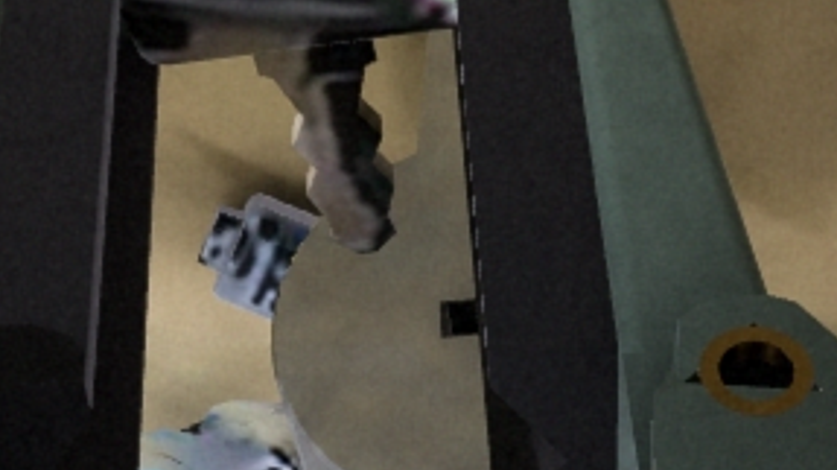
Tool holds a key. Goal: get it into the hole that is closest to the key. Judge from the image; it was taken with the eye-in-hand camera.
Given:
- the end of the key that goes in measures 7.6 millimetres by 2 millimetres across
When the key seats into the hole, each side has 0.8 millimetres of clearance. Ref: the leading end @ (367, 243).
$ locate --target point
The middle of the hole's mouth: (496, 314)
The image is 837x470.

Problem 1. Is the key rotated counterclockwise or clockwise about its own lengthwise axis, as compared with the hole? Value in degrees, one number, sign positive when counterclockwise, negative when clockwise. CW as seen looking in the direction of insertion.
+1.8

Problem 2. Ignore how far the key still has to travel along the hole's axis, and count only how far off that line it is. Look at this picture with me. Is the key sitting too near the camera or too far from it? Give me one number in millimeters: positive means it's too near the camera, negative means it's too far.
-2 mm

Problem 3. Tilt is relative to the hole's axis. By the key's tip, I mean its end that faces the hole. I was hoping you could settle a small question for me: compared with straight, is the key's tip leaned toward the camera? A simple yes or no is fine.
No

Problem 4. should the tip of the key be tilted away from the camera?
no
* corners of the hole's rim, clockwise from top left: (446, 303), (543, 294), (546, 326), (448, 335)
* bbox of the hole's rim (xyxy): [446, 294, 546, 335]
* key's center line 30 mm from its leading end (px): (317, 58)
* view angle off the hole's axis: 34.0°
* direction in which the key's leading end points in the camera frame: [0.15, 0.58, 0.80]
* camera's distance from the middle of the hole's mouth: 21.7 cm
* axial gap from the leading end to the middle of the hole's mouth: 12 mm
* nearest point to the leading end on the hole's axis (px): (483, 240)
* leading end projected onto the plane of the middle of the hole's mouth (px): (384, 317)
